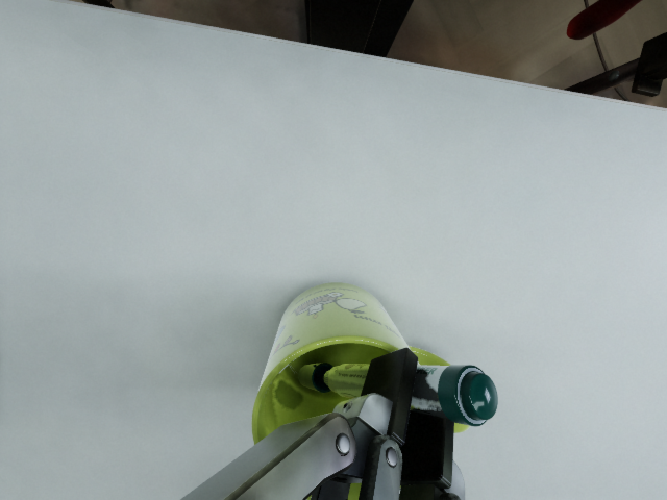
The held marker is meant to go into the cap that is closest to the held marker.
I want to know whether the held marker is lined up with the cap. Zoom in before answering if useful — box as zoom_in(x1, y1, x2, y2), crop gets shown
zoom_in(270, 330, 380, 440)
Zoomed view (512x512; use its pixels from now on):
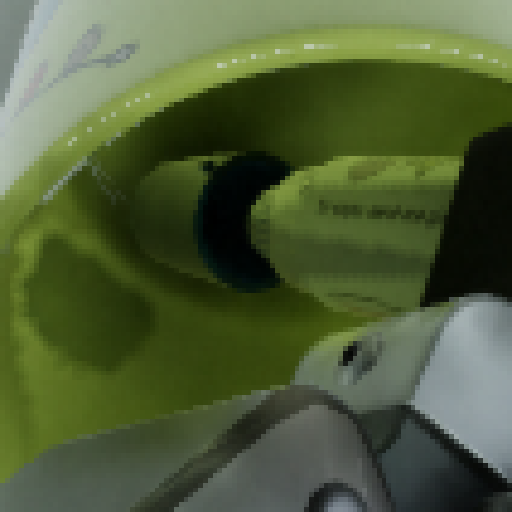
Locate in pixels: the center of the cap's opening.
(254, 221)
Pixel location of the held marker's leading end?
(252, 221)
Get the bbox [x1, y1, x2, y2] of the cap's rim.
[203, 161, 304, 281]
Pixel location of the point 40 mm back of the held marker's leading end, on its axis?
(424, 241)
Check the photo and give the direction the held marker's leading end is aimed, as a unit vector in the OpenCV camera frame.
[-0.50, 0.26, 0.82]
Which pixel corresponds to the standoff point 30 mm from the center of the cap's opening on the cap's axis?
(356, 231)
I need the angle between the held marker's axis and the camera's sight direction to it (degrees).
29°
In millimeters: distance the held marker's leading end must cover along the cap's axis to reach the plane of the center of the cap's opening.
6 mm
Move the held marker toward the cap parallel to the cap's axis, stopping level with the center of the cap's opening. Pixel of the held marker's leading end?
(235, 219)
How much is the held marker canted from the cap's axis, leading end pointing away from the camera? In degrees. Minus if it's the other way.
-5
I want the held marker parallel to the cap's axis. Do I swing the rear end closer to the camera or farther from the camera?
Closer
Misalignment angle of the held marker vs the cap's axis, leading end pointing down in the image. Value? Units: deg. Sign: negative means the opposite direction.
0
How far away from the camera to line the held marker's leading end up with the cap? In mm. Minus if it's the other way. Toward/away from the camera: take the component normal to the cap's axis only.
+3
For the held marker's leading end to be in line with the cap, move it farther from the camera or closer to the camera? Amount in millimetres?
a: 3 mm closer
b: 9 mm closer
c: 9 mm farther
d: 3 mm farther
d
